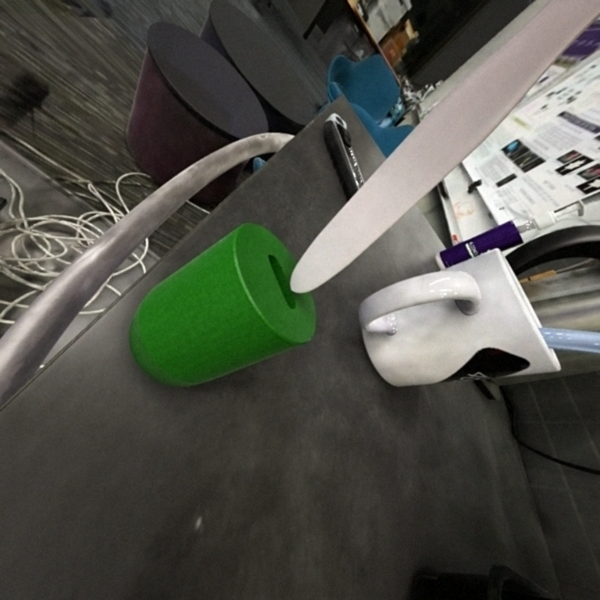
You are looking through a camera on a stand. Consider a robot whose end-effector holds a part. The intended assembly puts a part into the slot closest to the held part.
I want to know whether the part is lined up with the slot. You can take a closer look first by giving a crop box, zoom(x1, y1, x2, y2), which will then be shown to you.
zoom(180, 160, 430, 410)
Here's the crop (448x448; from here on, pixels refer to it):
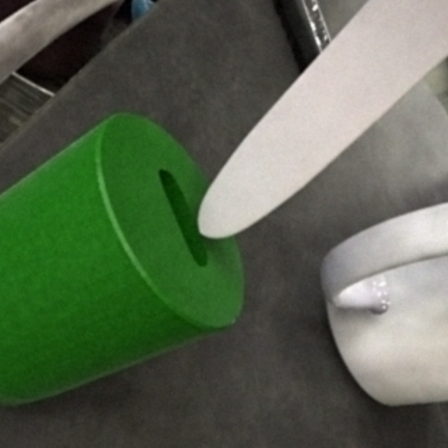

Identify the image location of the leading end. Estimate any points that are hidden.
[202, 232]

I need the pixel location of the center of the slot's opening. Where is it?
[185, 217]

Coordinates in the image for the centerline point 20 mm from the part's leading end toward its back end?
[276, 158]

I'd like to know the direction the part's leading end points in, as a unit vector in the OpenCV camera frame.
[-0.66, 0.64, 0.39]

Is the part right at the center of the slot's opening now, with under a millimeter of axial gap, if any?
Yes

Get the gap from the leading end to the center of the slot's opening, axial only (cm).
0.10

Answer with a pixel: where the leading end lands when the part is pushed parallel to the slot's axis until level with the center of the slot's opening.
[198, 234]

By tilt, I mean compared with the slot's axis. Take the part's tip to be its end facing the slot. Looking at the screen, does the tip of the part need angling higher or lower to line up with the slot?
Higher

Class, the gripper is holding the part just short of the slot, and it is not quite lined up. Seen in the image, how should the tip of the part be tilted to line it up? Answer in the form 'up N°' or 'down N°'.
up 17°

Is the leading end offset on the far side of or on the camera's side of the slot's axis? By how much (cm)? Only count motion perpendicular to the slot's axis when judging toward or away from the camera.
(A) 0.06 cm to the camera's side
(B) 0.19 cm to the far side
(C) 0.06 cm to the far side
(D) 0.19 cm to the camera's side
B

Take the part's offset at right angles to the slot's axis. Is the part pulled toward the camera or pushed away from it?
pushed
